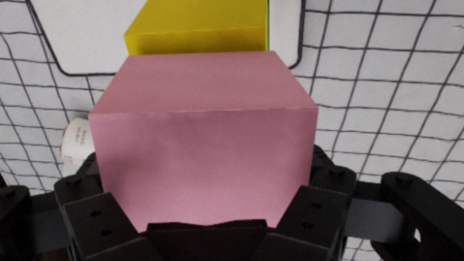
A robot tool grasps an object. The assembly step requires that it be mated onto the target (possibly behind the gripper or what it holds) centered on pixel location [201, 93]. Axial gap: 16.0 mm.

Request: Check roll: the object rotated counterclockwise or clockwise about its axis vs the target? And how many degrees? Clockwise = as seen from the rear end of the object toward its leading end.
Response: clockwise, 4.3°

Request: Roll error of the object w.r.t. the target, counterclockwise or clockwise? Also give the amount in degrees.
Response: clockwise, 4.3°
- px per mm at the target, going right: 1.8
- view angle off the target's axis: 35.5°

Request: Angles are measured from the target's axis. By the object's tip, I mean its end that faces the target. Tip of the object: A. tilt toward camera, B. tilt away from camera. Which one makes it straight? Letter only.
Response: A

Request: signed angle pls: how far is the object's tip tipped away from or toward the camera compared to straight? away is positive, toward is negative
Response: +15.8°

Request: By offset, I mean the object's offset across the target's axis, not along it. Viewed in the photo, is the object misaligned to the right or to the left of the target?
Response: Right
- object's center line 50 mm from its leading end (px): (205, 173)
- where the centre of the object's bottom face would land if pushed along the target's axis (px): (208, 102)

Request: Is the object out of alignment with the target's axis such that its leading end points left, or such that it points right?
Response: left
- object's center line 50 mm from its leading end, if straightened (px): (186, 195)
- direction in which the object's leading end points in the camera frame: [-0.02, -0.47, 0.88]

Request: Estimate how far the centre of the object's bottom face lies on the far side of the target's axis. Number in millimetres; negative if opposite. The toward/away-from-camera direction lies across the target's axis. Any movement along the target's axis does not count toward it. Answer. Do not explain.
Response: 5

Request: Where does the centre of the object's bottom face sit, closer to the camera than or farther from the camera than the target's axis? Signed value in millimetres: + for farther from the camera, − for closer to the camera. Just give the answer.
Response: 5
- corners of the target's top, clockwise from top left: (121, 34), (267, 26), (267, 142), (152, 141)
